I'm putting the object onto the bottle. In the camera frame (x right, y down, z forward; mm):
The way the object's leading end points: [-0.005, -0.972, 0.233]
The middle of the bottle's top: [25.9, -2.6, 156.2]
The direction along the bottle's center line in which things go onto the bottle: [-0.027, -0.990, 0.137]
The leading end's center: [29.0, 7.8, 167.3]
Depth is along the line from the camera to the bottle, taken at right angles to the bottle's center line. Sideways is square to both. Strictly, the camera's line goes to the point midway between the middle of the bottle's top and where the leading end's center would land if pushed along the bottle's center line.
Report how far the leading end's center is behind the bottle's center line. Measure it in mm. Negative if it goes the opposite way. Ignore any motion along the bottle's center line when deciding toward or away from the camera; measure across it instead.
12.7

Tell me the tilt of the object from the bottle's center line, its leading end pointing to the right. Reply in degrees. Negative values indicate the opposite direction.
0

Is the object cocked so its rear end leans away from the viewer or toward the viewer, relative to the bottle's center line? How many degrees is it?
toward, 6°

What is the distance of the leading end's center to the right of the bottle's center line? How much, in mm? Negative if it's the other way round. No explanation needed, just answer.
0.7
